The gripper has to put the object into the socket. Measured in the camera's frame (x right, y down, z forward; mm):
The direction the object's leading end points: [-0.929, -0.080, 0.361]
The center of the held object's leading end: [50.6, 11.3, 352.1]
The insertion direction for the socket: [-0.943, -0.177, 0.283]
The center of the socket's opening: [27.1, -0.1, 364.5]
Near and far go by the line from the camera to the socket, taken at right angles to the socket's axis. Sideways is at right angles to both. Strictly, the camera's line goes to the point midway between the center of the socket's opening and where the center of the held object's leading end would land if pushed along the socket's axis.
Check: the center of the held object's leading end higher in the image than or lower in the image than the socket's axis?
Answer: lower
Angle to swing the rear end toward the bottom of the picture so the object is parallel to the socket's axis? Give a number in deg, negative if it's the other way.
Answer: 5
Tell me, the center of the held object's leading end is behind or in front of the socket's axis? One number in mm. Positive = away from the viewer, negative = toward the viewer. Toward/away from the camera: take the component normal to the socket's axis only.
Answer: -5
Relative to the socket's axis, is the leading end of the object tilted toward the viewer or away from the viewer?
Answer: away
